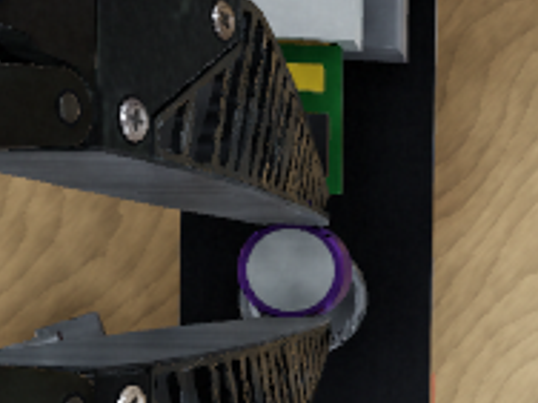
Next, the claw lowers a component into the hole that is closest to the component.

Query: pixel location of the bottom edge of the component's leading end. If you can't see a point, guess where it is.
[302, 319]
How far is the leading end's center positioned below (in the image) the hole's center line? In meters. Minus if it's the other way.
-0.0051
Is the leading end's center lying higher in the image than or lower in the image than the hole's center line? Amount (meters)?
0.0051 m higher
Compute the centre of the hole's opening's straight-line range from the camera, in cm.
23.1 cm
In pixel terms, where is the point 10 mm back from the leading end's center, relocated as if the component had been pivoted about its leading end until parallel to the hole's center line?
[290, 270]
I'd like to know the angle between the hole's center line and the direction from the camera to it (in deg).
11
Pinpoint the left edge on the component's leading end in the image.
[250, 270]
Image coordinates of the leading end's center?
[302, 270]
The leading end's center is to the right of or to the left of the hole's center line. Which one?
right
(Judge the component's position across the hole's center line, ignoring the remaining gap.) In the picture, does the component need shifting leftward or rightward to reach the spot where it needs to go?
It needs shifting leftward.
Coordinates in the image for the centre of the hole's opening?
[301, 297]
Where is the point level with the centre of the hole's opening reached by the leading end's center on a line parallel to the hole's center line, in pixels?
[313, 271]
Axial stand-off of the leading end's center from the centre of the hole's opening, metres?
Can't tell exactly when looking along the axis: probably 0.0030 to 0.0270 m. A look from the side would help.
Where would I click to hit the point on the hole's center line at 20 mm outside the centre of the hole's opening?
[278, 298]
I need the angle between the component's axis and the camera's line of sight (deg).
11
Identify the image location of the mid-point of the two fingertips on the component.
[302, 270]
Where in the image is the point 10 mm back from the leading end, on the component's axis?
[290, 270]
